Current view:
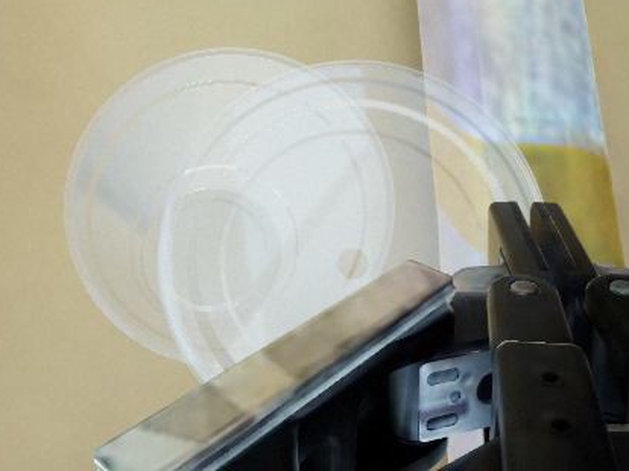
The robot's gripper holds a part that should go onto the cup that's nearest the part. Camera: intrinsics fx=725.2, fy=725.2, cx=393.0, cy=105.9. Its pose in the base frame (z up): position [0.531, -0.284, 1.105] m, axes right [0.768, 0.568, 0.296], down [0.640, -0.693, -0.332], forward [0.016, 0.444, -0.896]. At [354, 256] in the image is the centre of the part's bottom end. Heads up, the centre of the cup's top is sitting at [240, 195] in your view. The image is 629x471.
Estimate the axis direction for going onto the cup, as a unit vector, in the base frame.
[0.00, 0.00, -1.00]

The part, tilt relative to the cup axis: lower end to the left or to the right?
Right

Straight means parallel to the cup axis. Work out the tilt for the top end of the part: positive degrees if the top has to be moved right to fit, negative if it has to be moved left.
+16°

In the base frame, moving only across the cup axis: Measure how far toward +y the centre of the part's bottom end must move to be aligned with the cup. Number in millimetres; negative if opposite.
1

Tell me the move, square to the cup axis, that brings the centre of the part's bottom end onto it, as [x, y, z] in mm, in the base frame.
[-32.6, 0.6, 0.0]

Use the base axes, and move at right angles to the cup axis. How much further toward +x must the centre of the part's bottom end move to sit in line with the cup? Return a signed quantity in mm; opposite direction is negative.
-33

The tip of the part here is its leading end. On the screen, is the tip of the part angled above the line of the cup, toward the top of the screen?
Yes

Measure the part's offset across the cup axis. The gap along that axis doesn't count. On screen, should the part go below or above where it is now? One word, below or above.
above
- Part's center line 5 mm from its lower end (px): [353, 260]
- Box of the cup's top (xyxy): [63, 47, 395, 368]
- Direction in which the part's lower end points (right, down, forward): [0.00, -0.02, 1.00]

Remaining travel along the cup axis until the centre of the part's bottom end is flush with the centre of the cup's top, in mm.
Unclear when looking along the axis: roughly 20 to 42 mm. A look from the side would help.
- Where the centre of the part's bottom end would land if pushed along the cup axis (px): [328, 271]
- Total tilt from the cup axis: 27°
